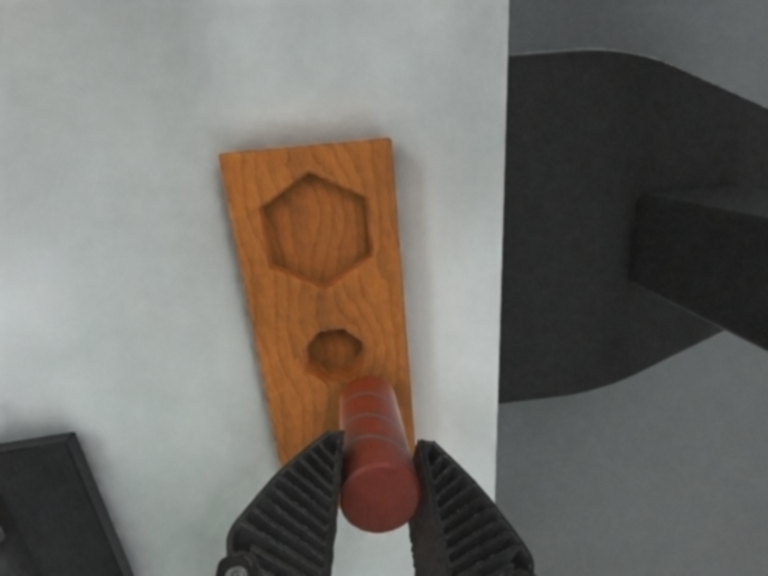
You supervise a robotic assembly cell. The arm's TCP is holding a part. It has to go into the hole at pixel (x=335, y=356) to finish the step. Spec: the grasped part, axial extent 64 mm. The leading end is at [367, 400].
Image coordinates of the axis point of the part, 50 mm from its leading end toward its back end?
[376, 471]

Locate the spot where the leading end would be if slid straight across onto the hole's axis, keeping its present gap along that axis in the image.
[335, 370]

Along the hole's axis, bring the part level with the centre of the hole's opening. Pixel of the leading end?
[365, 385]

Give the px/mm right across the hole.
2.3

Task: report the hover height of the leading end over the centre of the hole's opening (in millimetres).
12.6 mm

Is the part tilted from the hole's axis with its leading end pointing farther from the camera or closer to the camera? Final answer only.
Farther

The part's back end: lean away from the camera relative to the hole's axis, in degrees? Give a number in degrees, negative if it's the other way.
-6

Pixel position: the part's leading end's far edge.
[369, 425]

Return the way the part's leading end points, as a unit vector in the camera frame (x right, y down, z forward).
[-0.10, -0.21, 0.97]

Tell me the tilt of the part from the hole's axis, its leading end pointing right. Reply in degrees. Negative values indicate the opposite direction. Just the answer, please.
+1

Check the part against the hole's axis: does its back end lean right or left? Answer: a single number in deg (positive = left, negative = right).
+1

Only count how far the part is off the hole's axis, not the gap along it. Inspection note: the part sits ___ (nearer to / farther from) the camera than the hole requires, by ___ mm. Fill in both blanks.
Farther from, 15.8 mm
